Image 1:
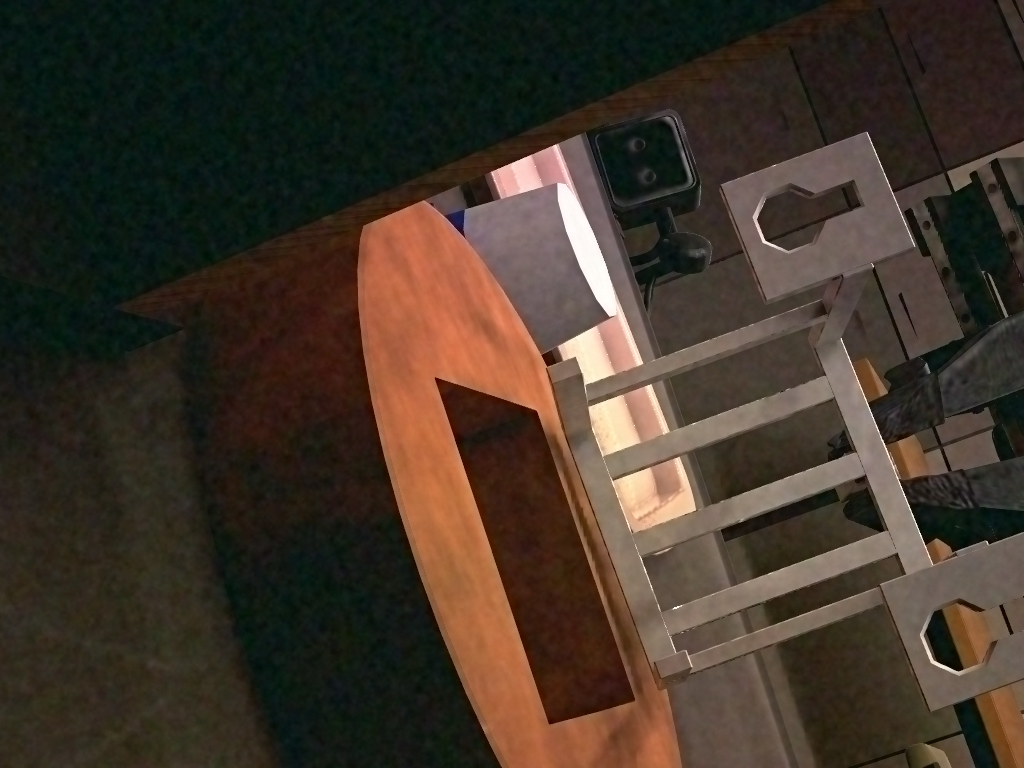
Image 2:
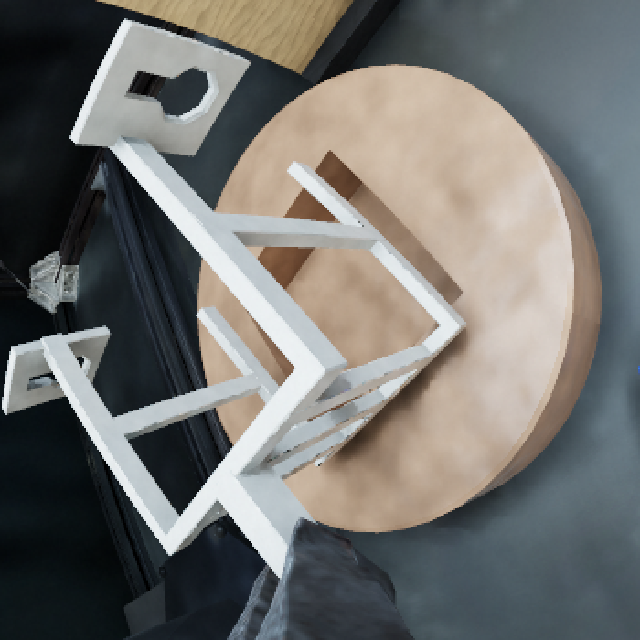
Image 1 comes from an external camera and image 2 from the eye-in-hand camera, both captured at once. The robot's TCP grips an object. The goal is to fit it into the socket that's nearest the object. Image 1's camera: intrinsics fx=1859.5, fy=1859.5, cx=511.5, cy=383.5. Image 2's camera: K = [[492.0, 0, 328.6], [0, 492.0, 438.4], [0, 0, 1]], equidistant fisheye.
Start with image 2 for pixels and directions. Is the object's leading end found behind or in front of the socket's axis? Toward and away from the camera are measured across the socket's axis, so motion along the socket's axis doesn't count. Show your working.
Image 2: leading end at [317, 315], socket at [326, 290]
Image 1: leading end at [605, 540], socket at [542, 550]
Let g be the gap along the axis, d the offset away from image 2's camera, and s the offset downward in image 2
s ≈ 8.6 mm
In image 2 it looks 1.8 mm out along the axis: 0.69 g + 0.72 d - 0.03 s = 1.8
In image 1 it looks 14.0 mm out along the axis: 0.97 g - 0.21 d + 0.14 s = 14.0
Solving: g = 11.4 mm, d = -8.1 mm
Answer: in front

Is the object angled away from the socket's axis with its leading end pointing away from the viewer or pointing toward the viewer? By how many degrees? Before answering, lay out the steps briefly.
If it were straight, the object would be seen about 45° from end-on
It's seen about 35° from end-on
Its rear end leans 45 - 35 = 10° toward the viewer, so its leading end points away from the viewer
Answer: 10° away

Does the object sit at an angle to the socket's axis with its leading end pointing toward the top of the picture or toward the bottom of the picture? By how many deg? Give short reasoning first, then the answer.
Leading end at [317, 315]
50 mm back along its center line: [201, 337]
If it were straight, that would be at [179, 308]
The difference has a component of 26.0 px toward the bottom of the picture
At about 4.01 px/mm, that's 26.0 / 4.01 = 6.5 mm
Its rear end leans asin(6.5 / 50) = 7° that way, so its leading end points toward the top of the picture
Answer: 7° up

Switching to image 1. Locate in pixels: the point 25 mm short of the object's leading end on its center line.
[711, 502]

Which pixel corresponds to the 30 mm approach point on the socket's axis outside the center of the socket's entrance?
[669, 503]

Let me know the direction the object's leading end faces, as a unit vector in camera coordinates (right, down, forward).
[-0.94, 0.34, 0.00]

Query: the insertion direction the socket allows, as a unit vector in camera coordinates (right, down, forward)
[-0.91, 0.35, 0.23]

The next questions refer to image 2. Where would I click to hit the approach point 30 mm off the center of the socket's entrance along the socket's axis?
[258, 282]

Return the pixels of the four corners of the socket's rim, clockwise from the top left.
[329, 149], [464, 292], [324, 440], [236, 293]

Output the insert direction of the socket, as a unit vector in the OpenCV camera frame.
[0.68, -0.13, 0.72]

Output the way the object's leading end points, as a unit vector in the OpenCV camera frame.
[0.54, -0.30, 0.79]

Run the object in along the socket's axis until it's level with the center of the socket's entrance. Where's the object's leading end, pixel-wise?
[341, 317]

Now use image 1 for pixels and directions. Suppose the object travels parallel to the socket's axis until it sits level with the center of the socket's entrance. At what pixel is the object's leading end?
[558, 557]
